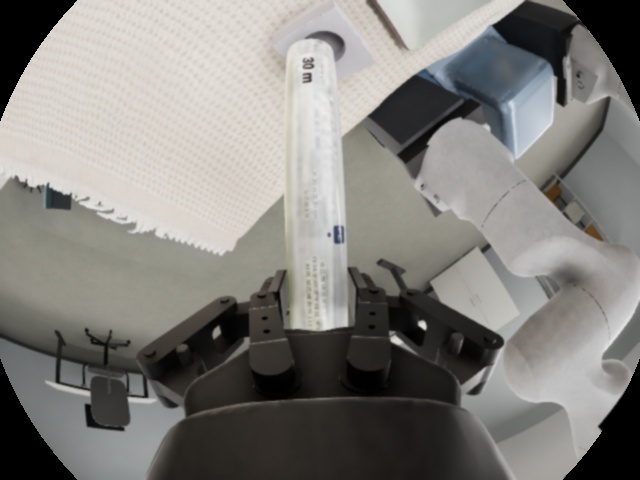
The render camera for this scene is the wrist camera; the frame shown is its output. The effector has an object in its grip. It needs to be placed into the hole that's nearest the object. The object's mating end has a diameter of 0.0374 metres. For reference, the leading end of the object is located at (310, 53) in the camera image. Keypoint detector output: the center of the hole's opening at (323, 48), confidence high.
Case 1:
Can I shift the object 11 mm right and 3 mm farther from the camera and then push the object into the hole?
Not yet. Tilt the object's tail end 12° closer to the camera, pivoting on its leading end. Then make that move, and push it straight in.
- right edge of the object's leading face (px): (333, 52)
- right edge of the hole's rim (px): (345, 47)
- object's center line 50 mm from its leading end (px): (311, 100)
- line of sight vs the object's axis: 45°
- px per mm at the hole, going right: 1.2
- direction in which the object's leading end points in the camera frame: [-0.03, -1.00, -0.02]
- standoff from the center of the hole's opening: 11 mm
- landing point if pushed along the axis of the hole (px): (309, 47)
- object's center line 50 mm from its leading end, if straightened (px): (312, 91)
